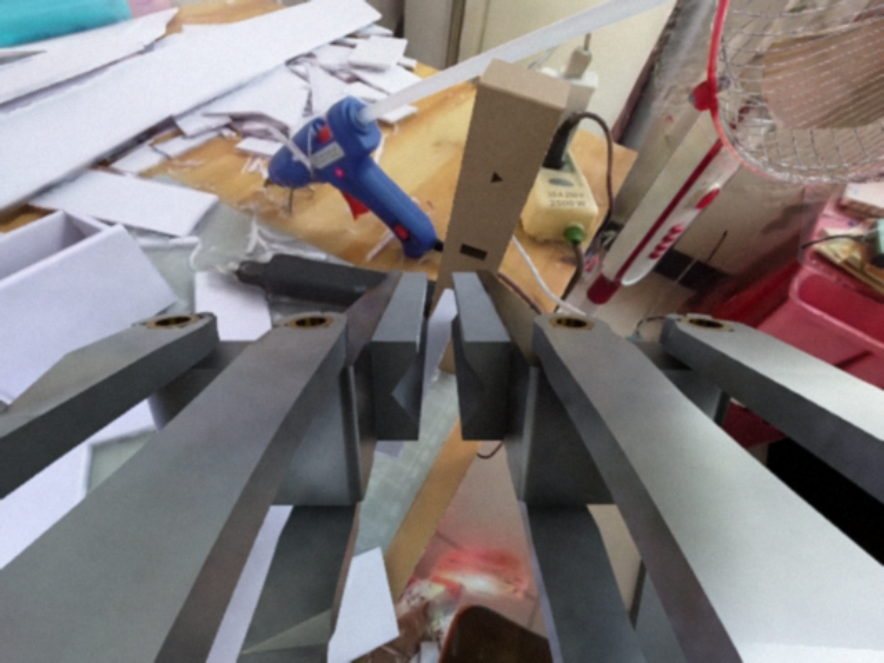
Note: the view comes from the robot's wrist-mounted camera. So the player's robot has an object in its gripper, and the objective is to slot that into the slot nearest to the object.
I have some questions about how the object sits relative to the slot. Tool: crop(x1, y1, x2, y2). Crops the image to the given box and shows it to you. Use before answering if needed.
crop(390, 210, 550, 370)
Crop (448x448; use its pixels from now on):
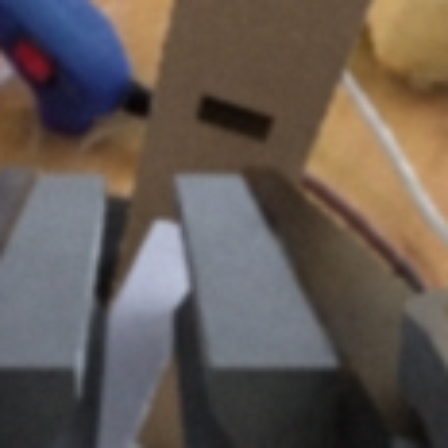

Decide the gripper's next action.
Tilt the object's rear end 2° right and 7° to the far side, pivoting on its leading end. Turn it 9° clockwise, as seen from its rear end. Move the object 4.3 mm to the near side. Then push it straight in.
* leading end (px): (185, 233)
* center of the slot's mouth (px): (233, 118)
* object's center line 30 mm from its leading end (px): (111, 396)
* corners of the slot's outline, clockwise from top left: (201, 93), (274, 117), (265, 142), (194, 119)
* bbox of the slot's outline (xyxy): [194, 93, 274, 142]
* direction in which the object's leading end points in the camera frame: [0.30, -0.68, 0.66]
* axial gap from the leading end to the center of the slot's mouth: 19.1 mm
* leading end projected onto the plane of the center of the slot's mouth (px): (222, 138)
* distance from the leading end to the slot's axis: 4.3 mm
